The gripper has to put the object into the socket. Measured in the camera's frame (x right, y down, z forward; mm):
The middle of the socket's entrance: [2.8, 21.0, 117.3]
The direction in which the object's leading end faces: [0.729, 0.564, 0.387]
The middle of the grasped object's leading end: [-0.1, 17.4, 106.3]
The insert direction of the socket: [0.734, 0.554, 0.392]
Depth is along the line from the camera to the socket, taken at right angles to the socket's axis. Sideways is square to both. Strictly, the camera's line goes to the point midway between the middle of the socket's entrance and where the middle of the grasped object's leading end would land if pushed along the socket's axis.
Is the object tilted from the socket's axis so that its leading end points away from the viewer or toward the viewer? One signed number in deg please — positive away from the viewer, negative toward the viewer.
0
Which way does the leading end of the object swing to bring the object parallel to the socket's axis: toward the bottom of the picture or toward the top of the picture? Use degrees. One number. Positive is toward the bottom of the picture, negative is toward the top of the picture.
-1
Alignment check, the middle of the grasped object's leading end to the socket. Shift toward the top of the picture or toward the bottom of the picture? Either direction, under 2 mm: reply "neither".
neither
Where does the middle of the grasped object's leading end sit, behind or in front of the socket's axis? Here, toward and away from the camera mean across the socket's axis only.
In front
